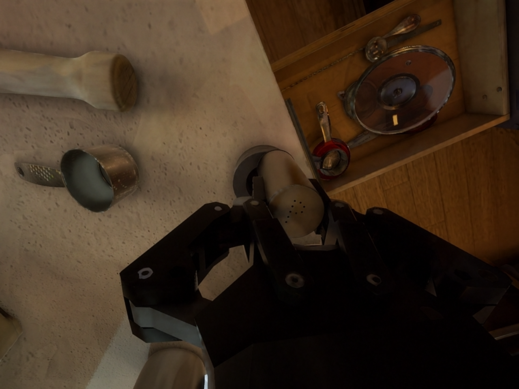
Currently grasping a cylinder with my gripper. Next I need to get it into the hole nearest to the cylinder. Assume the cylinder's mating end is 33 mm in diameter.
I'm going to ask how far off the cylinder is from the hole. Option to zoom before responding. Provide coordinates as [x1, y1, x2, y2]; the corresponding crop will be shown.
[210, 60, 360, 210]
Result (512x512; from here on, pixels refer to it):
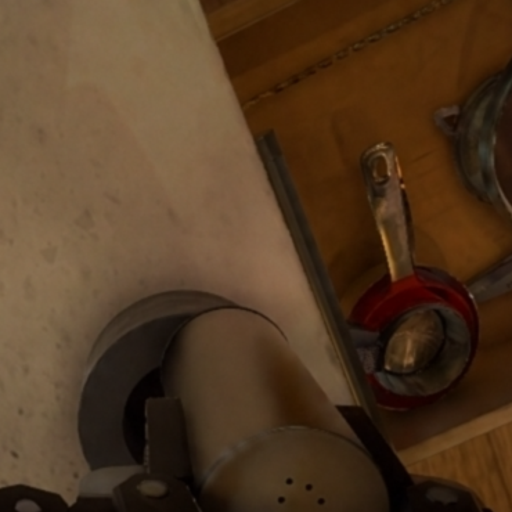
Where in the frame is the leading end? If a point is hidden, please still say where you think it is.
(227, 371)
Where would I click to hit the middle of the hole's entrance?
(190, 424)
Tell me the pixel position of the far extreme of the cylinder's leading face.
(243, 432)
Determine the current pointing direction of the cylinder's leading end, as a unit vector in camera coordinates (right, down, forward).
[-0.06, -0.39, 0.92]
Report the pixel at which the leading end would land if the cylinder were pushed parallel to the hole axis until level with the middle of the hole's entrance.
(225, 368)
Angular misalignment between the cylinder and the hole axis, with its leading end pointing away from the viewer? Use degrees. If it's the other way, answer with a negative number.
0
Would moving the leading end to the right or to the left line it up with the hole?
Left
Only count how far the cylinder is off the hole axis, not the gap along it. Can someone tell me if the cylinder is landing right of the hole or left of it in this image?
It's landing right of it.
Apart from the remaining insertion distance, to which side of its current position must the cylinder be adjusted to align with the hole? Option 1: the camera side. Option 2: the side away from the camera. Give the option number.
2
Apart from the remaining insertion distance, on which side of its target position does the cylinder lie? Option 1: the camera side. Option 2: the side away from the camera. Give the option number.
1
